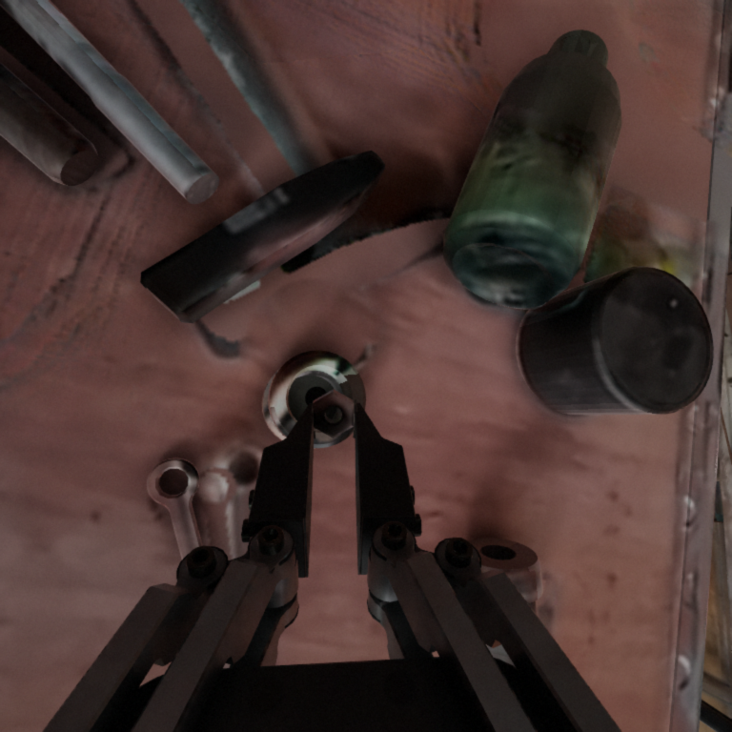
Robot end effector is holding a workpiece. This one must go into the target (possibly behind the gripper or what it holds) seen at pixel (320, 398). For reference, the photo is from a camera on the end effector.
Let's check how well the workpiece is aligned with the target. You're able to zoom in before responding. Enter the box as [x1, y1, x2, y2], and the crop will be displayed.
[230, 320, 410, 500]
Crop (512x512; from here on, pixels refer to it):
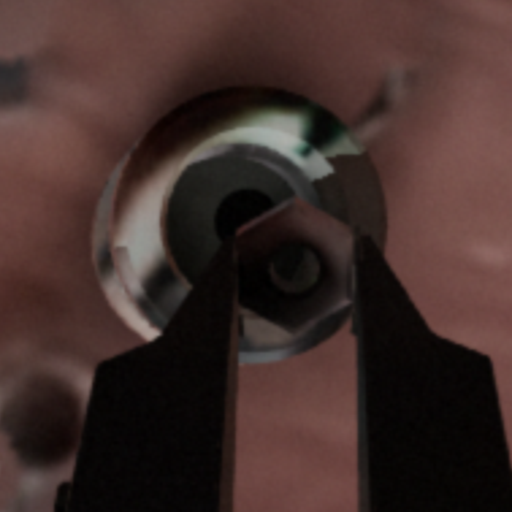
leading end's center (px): [294, 257]
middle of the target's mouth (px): [257, 222]
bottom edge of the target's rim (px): [255, 316]
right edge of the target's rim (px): [347, 223]
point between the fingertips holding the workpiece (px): [294, 235]
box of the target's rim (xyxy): [162, 129, 347, 316]
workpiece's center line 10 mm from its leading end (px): [294, 269]
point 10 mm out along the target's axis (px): [271, 218]
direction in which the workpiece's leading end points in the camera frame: [-0.07, -0.03, 1.00]
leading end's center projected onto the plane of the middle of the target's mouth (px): [277, 259]

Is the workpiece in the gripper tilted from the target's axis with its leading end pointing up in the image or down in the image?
up

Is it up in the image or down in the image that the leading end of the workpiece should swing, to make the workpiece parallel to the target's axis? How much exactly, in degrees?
9° down

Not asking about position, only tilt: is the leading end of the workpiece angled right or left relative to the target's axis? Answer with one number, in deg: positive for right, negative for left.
12

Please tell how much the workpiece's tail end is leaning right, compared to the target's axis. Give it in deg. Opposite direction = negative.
-12

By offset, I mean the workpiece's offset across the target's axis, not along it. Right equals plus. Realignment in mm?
-2.8 mm

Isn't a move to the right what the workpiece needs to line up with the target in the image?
No

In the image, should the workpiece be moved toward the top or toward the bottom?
Top
